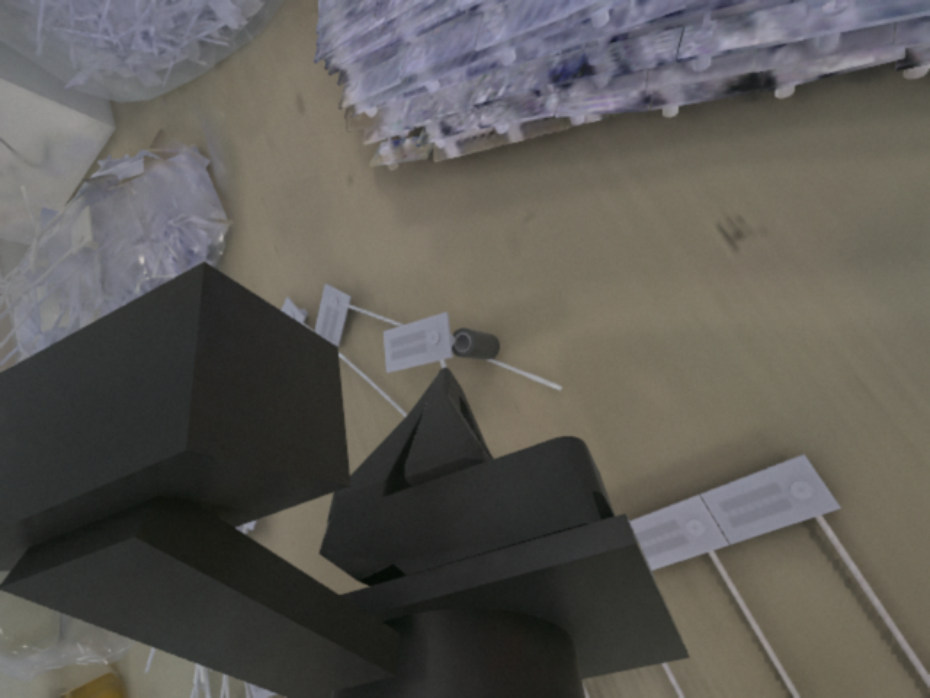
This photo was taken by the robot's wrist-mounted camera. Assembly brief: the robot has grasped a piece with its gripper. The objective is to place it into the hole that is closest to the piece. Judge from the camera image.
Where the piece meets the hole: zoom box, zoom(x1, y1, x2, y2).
zoom(380, 250, 530, 400)
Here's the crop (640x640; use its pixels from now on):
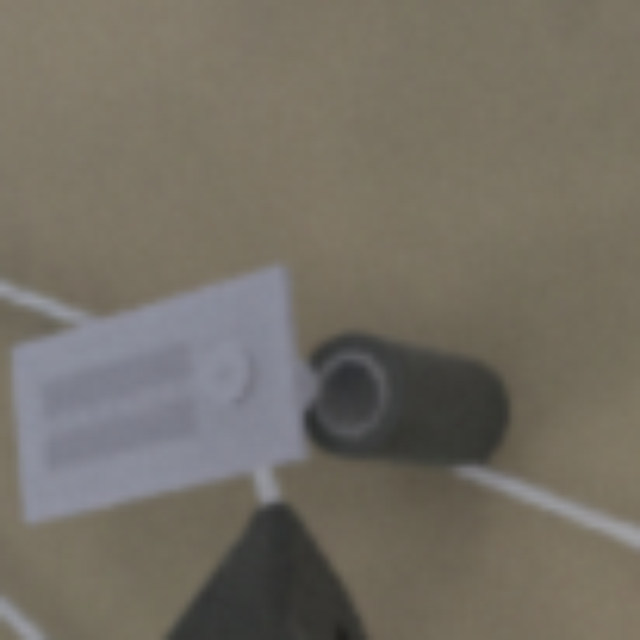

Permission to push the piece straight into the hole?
Not yet. Swing the piece's back end 6° towards the camera, pivoting on its leading end. Then guide it straight in.

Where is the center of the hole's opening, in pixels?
(349, 394)

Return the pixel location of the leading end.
(293, 387)

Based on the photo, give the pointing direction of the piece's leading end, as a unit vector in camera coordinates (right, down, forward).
[0.57, 0.10, 0.82]

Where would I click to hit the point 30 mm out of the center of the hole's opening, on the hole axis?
(202, 369)

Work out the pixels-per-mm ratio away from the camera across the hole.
7.7

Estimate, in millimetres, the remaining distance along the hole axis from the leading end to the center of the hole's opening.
11.5 mm

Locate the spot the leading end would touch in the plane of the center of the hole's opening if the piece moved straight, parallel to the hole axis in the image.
(345, 396)

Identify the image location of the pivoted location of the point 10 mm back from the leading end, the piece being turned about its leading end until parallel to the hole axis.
(244, 379)
